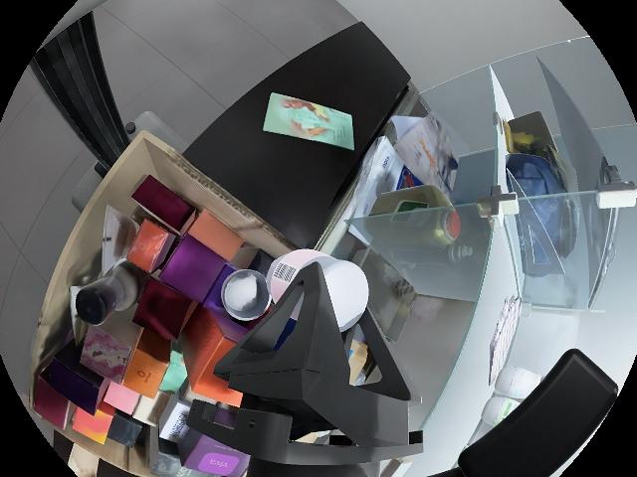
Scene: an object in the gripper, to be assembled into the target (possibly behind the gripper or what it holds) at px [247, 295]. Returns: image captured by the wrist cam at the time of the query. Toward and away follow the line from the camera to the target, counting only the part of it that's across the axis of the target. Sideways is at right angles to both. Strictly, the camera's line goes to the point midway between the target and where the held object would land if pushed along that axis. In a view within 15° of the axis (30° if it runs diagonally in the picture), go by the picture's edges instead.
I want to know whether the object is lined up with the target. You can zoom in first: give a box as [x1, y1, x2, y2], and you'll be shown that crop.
[180, 180, 350, 350]
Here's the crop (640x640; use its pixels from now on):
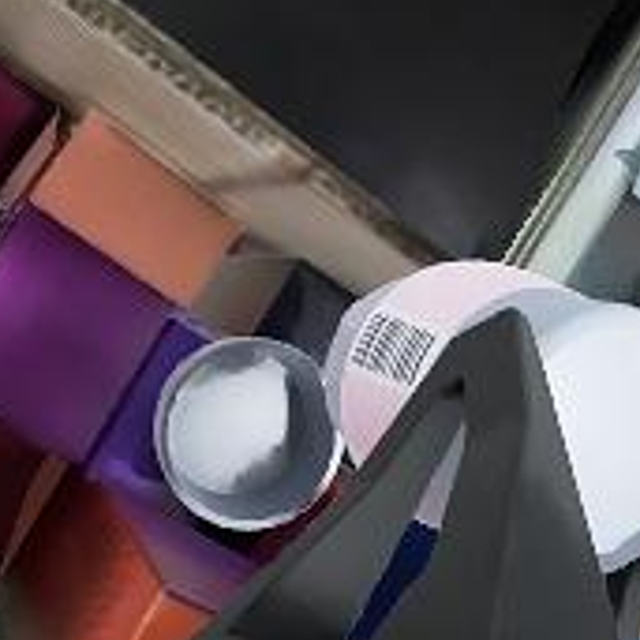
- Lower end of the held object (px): (417, 373)
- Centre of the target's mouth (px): (254, 435)
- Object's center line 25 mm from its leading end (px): (468, 394)
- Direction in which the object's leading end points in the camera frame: [-0.52, -0.02, 0.85]
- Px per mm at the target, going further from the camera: 3.5
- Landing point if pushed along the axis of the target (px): (340, 351)
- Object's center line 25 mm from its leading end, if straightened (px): (470, 389)
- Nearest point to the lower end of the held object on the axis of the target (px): (313, 479)

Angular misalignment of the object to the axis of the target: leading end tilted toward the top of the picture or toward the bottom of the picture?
Up

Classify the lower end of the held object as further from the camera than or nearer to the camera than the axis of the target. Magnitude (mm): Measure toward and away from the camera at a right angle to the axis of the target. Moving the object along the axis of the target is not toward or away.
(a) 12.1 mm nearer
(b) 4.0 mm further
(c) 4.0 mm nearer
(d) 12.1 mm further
d

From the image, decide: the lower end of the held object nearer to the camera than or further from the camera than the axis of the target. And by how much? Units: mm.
12.1 mm further
